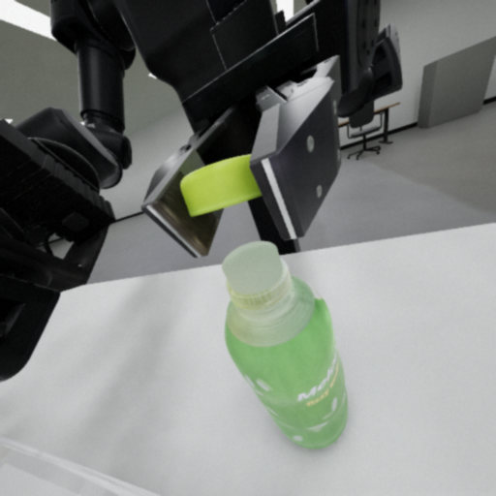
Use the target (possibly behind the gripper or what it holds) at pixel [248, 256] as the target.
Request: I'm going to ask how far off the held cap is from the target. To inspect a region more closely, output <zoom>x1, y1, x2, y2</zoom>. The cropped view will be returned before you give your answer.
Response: <zoom>160, 140, 330, 310</zoom>
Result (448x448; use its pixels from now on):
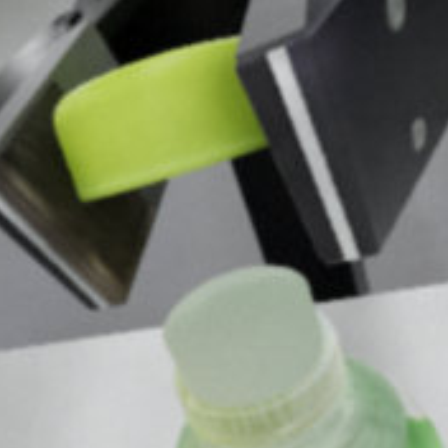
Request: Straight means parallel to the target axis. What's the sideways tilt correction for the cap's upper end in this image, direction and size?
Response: Left, 4°
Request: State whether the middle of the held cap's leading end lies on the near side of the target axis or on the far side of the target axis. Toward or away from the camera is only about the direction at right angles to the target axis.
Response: near side
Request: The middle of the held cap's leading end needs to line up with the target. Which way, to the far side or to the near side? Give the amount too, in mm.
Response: 4 mm to the far side
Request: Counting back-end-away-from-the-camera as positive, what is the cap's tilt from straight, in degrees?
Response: 12 degrees
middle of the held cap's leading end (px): [193, 165]
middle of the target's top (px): [234, 307]
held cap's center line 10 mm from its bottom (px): [169, 88]
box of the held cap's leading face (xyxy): [80, 131, 305, 201]
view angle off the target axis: 59°
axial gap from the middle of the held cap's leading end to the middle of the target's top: 26 mm
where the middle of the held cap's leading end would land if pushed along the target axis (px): [250, 316]
